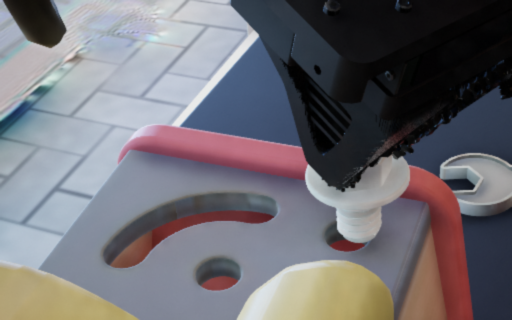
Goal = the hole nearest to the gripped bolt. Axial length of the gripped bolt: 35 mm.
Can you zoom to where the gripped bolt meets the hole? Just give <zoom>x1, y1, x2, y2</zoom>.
<zoom>310, 150, 430, 270</zoom>
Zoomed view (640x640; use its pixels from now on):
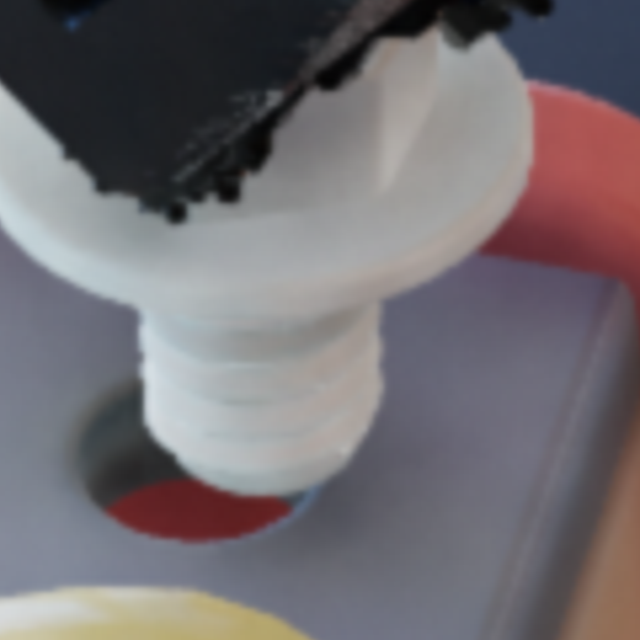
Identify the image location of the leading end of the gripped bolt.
(264, 428)
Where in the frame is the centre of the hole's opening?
(198, 456)
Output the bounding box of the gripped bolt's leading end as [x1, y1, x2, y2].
[158, 359, 371, 499]
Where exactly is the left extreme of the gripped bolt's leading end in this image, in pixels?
(158, 431)
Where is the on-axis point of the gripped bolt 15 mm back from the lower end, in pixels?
(258, 246)
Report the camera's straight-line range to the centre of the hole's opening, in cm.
32.9 cm
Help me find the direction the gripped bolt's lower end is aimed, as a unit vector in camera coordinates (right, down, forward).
[0.09, 0.80, 0.59]
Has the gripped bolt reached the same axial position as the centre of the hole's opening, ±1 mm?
No
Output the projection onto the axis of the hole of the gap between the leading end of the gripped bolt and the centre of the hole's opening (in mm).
3.6
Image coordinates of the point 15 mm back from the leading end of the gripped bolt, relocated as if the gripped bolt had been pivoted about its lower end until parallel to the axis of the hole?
(260, 248)
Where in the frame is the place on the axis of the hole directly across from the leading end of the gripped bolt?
(196, 414)
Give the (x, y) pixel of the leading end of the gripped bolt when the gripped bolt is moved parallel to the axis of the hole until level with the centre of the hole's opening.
(265, 470)
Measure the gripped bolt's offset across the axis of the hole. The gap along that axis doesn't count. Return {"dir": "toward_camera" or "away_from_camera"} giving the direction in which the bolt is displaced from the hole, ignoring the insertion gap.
{"dir": "toward_camera"}
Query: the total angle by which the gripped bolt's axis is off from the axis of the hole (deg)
1
